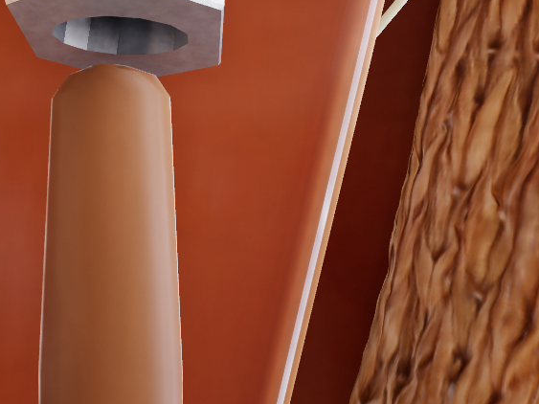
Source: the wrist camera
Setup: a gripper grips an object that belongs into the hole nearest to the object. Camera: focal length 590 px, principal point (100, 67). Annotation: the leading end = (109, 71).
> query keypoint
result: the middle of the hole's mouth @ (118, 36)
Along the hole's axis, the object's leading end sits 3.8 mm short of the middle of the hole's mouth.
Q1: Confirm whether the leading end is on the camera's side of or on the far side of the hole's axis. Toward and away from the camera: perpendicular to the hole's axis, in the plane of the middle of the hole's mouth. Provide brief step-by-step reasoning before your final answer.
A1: Leading end at (109, 71), hole at (118, 36)
Gap along the axis ≈ 3.8 mm
Pushed straight in, it lands at (112, 47)
Its miss has a component of 11.0 px away from the camera
Scale that way ≈ 3.16 px/mm
Offset = 11.0 / 3.16 = 3.5 mm
Answer: far side
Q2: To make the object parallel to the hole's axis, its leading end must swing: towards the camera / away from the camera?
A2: away
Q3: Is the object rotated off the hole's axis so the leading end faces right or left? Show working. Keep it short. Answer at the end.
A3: Leading end at (109, 71)
30 mm back along its center line: (108, 297)
If it were straight, that would be at (81, 299)
The difference has a component of 28.2 px right
At about 8.0 px/mm, that's 28.2 / 8.0 = 3.5 mm
Its rear end leans asin(3.5 / 30) = 7° that way, so its leading end points left
Answer: left
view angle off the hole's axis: 63°
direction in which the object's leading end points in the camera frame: [0.01, -0.98, 0.20]
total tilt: 14°
